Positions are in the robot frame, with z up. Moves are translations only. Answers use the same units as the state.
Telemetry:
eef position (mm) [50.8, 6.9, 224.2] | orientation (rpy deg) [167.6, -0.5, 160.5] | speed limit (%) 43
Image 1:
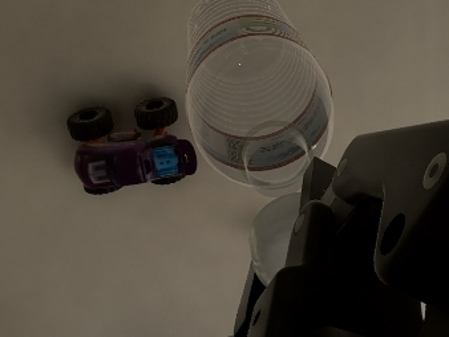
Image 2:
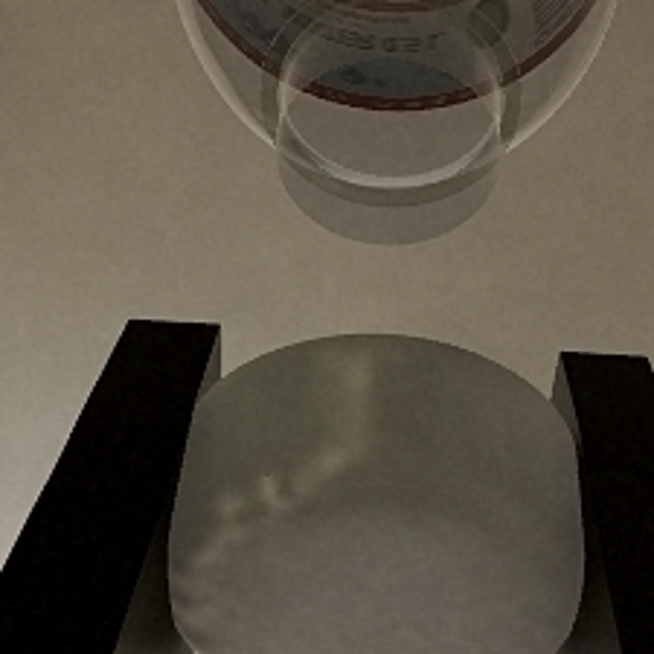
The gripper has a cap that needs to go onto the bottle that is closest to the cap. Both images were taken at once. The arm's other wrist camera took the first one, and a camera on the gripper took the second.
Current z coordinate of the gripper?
224.2
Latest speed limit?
43%
